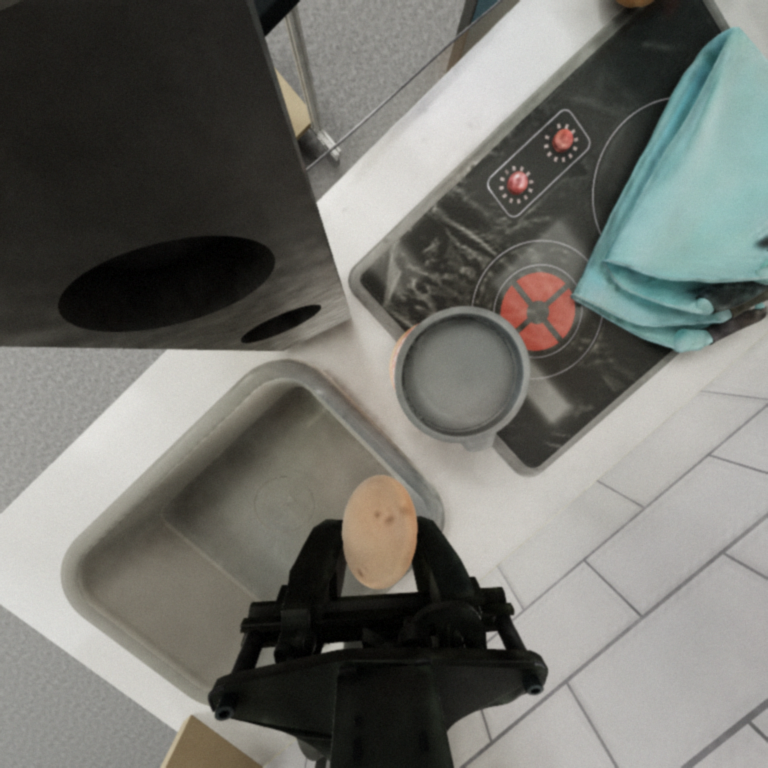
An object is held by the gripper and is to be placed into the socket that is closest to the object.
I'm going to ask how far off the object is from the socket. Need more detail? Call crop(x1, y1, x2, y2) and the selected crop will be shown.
crop(140, 210, 590, 660)
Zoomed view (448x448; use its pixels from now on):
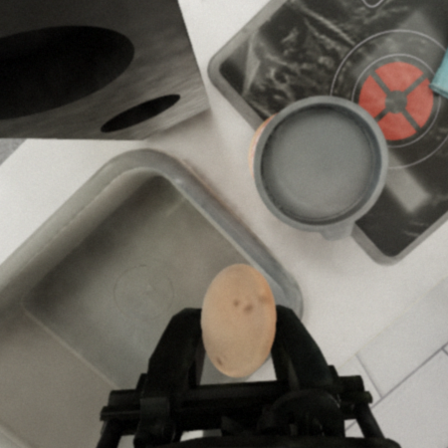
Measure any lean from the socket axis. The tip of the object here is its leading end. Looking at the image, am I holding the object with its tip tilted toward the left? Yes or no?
No
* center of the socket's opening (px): (142, 113)
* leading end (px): (240, 266)
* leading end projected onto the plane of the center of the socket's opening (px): (160, 111)
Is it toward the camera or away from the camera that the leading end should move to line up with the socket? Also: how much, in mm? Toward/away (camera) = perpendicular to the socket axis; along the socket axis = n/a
10.3 mm toward
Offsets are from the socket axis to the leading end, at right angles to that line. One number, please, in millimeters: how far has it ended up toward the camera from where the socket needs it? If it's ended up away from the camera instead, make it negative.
-10.3 mm
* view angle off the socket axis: 78 deg
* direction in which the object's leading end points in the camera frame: [0.04, -0.99, -0.15]
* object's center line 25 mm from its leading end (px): (238, 314)
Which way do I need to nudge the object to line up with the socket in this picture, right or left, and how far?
Left, 6.9 mm
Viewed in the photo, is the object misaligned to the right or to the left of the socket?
Right
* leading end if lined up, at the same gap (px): (232, 283)
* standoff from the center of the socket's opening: 81.0 mm
